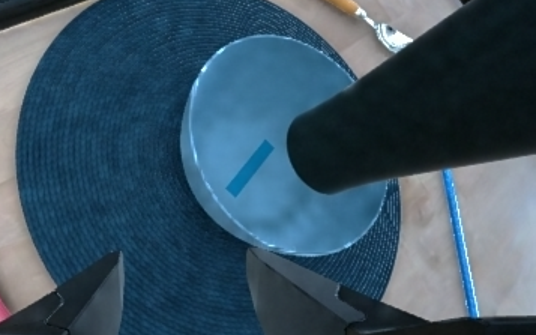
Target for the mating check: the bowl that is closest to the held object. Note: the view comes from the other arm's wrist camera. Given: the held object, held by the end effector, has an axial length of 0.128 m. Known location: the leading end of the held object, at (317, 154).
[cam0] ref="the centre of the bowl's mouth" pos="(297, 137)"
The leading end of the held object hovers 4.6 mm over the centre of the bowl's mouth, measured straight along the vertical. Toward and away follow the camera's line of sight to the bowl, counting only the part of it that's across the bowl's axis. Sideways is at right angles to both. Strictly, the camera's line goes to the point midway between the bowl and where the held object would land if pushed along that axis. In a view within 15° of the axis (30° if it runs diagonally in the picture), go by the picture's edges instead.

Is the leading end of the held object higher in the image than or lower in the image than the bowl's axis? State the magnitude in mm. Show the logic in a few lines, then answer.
Leading end at (317, 154), bowl at (297, 137)
Gap along the axis ≈ 4.6 mm
Pushed straight in, it lands at (312, 156)
Its miss has a component of 23.3 px down in the image
Scale that way ≈ 1.38 px/mm
Offset = 23.3 / 1.38 = 16.9 mm
Answer: Lower, 16.9 mm
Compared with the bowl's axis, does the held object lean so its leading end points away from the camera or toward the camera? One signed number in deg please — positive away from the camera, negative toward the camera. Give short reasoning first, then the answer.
If it were straight, the held object would be seen about 47° from end-on
It's seen about 54° from end-on
Its tail end leans 54 - 47 = 7° away from the camera, so its leading end points toward the camera
Answer: -7
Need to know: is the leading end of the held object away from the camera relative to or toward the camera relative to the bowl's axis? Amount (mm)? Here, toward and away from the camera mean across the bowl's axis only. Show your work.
Leading end at (317, 154), bowl at (297, 137)
Gap along the axis ≈ 4.6 mm
Pushed straight in, it lands at (312, 156)
Its miss has a component of 4.3 px away from the camera
Scale that way ≈ 1.06 px/mm
Offset = 4.3 / 1.06 = 4.1 mm
Answer: Away, 4.1 mm
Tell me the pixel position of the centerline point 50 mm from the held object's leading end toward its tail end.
(388, 124)
